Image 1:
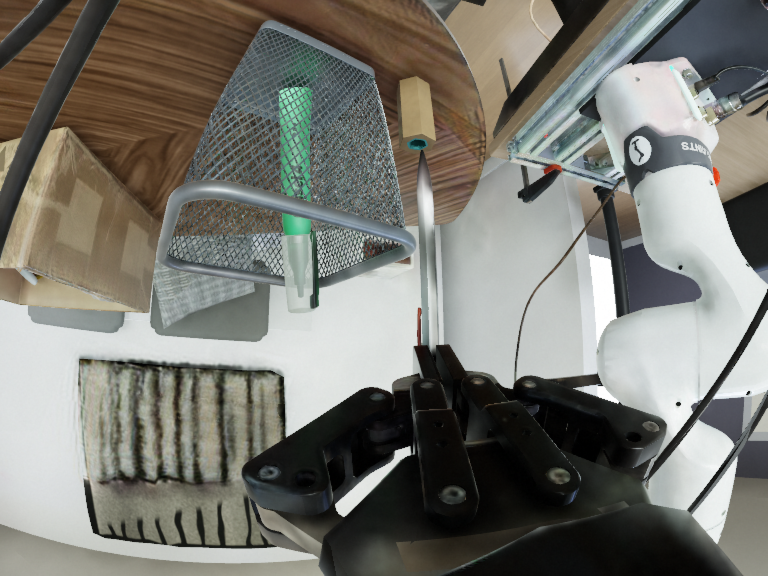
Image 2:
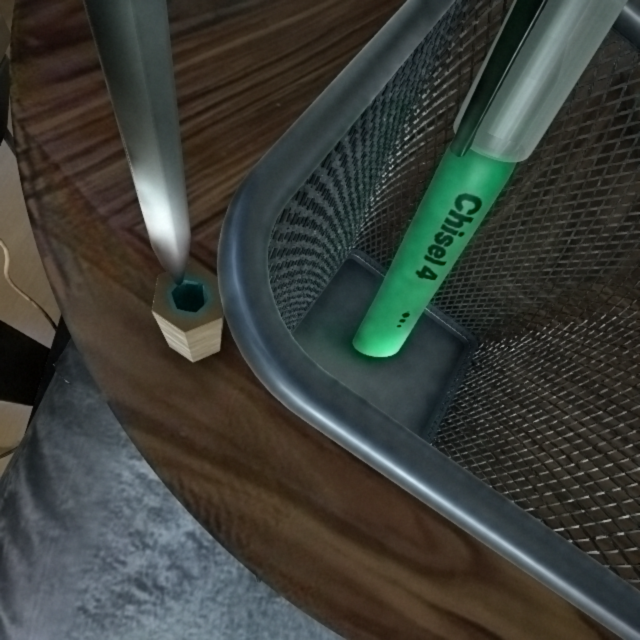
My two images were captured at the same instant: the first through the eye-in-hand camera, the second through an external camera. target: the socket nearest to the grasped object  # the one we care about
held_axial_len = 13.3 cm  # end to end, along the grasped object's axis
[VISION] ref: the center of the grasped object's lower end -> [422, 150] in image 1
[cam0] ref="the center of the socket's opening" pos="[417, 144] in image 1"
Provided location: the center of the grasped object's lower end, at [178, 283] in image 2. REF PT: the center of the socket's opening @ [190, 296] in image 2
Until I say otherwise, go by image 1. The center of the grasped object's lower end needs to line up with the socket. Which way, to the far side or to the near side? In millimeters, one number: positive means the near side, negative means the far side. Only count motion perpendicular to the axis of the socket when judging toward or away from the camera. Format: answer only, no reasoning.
3.0

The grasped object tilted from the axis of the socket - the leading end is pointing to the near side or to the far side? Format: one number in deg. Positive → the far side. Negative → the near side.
-5

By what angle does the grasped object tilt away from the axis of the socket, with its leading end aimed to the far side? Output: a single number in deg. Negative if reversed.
-5

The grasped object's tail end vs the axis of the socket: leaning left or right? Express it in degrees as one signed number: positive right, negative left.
-1

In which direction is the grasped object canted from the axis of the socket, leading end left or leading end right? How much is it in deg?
1° right

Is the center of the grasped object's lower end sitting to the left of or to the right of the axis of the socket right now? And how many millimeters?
2.2 mm right
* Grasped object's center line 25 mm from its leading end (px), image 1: [424, 192]
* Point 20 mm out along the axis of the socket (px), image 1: [419, 176]
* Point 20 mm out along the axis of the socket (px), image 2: [184, 265]
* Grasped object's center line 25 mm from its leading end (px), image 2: [168, 227]
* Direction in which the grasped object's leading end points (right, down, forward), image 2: [-0.24, 0.37, 0.90]
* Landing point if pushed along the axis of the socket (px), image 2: [179, 286]
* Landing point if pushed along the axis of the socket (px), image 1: [421, 147]
